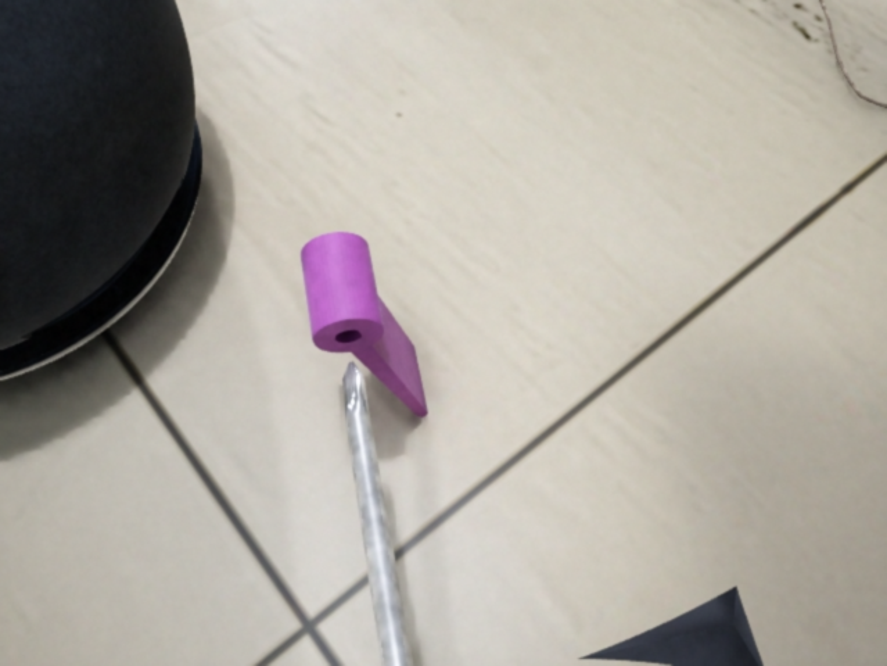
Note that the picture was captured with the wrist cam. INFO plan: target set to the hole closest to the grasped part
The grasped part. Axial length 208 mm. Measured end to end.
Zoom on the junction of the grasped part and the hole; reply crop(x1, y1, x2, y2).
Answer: crop(260, 310, 410, 460)
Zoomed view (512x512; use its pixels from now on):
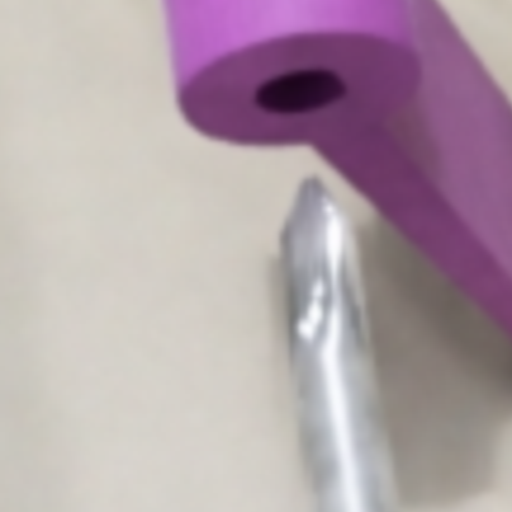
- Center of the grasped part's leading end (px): (310, 181)
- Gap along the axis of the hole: 7.0 mm
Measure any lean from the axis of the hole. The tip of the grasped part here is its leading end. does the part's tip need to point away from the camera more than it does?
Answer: no
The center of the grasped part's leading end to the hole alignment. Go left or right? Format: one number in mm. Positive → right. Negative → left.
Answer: 0.4
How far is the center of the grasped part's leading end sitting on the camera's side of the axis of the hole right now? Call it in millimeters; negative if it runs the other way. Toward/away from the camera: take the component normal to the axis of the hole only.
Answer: 0.0
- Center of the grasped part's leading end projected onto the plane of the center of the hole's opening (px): (296, 92)
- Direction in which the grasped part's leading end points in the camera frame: [-0.19, -0.76, 0.62]
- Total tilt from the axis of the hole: 12 degrees
